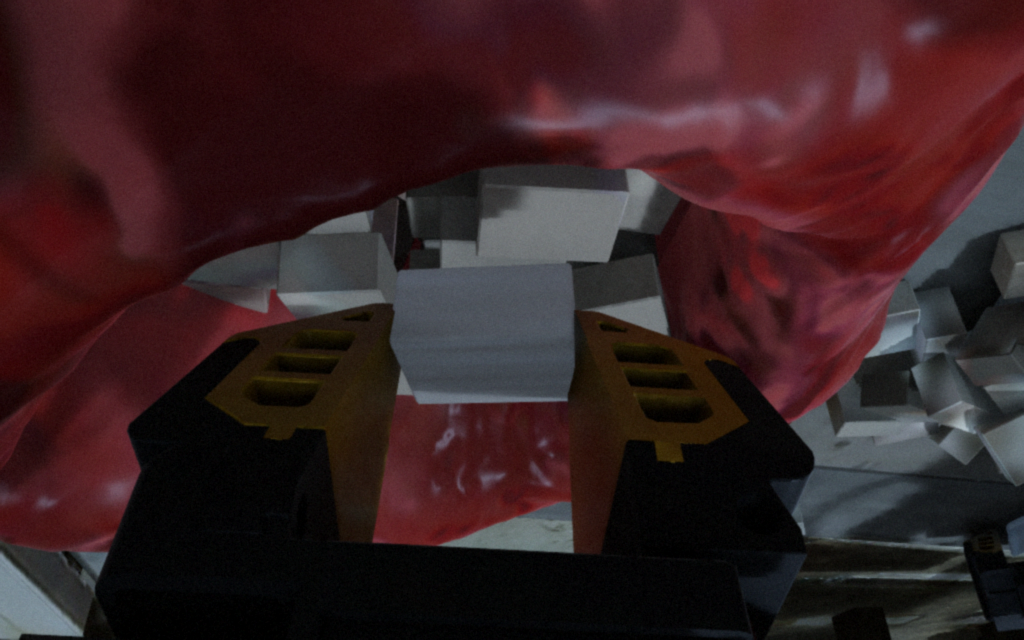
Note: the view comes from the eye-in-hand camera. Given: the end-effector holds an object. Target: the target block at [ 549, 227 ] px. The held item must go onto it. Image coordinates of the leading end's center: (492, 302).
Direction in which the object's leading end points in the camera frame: [0.04, -0.84, 0.55]
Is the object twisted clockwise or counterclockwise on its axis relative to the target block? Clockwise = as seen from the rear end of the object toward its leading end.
Counterclockwise
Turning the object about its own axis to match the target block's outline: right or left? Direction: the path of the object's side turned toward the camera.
Right
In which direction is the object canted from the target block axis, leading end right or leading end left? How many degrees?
3° right
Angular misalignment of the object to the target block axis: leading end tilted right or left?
Right
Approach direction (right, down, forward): [-0.02, -0.82, 0.57]
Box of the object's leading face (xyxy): [397, 261, 577, 338]
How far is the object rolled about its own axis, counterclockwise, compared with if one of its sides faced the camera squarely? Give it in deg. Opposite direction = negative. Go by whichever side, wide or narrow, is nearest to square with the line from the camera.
10
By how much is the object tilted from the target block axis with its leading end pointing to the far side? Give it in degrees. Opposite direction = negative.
-1
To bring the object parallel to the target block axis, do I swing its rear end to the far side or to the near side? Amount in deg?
1° to the near side
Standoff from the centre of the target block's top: 0.032 m
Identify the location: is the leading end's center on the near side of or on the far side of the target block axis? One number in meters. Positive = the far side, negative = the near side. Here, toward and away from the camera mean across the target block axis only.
-0.013
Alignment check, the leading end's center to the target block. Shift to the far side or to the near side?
Far side
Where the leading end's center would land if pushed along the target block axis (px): (491, 194)
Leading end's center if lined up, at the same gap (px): (556, 333)
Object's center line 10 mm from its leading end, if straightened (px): (492, 341)
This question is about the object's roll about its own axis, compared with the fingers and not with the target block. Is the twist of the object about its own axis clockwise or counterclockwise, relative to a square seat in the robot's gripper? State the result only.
Counterclockwise
